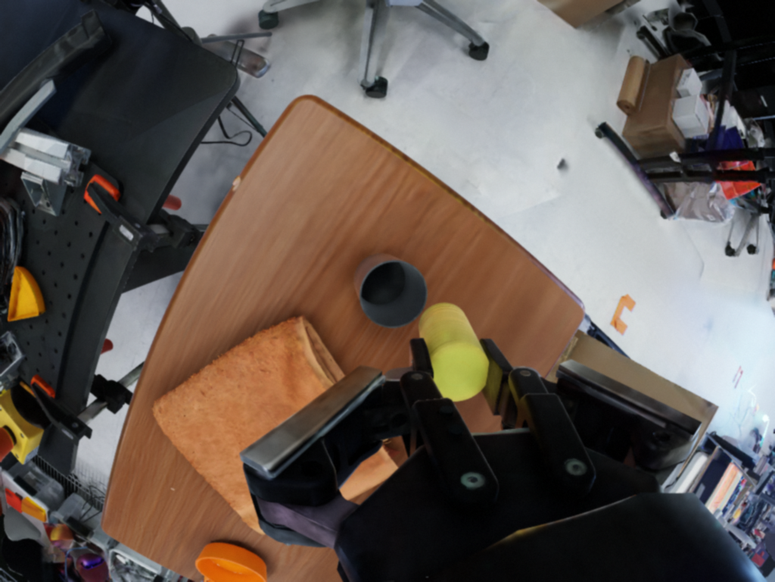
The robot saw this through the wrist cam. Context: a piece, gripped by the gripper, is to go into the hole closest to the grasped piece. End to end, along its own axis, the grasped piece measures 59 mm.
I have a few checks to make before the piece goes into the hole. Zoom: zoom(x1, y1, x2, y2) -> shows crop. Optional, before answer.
zoom(310, 190, 560, 440)
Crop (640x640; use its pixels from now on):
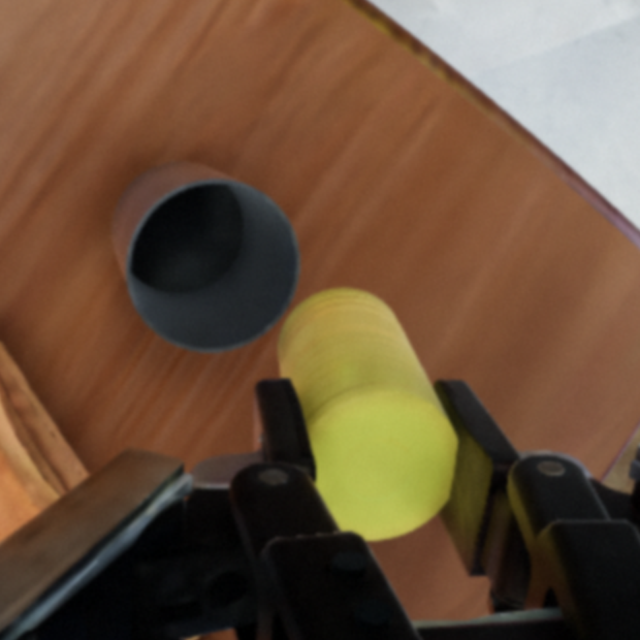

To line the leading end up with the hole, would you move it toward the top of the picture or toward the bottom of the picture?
up

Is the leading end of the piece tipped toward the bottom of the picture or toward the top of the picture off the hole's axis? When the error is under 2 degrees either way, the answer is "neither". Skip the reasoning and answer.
up

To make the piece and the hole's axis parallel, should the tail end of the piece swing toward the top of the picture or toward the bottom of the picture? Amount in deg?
up, 5 degrees

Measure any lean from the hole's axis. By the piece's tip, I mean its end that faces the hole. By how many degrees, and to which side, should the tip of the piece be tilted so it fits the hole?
11° to the left

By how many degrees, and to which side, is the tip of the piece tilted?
11° to the right

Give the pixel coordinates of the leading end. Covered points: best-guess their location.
(340, 347)

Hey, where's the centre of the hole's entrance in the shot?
(214, 267)

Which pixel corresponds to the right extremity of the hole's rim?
(296, 264)

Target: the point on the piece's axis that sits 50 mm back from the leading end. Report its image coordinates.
(371, 446)

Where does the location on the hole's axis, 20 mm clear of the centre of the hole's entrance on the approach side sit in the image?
(230, 284)

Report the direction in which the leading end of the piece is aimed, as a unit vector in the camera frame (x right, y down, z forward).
[0.04, -0.26, 0.96]

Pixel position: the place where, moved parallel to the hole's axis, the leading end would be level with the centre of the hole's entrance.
(314, 324)
